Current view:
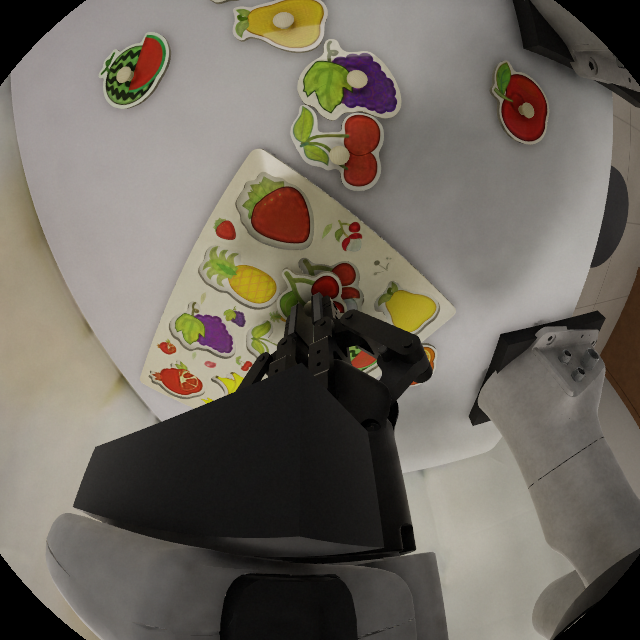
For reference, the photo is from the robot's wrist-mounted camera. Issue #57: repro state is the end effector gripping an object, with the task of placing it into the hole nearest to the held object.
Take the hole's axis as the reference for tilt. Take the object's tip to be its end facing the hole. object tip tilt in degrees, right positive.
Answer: 2
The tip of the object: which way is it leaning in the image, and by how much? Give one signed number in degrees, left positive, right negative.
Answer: -2°
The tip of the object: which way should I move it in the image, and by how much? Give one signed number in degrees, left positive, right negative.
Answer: 2°
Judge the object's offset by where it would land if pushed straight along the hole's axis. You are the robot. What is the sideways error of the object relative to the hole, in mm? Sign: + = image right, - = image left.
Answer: -14.1 mm
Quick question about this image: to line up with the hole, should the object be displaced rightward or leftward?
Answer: It should be displaced rightward.
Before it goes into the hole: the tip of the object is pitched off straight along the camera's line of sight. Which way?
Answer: Away from the lens
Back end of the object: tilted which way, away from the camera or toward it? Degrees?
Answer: Toward the camera, 4°
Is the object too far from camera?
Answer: Yes
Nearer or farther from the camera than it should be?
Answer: farther
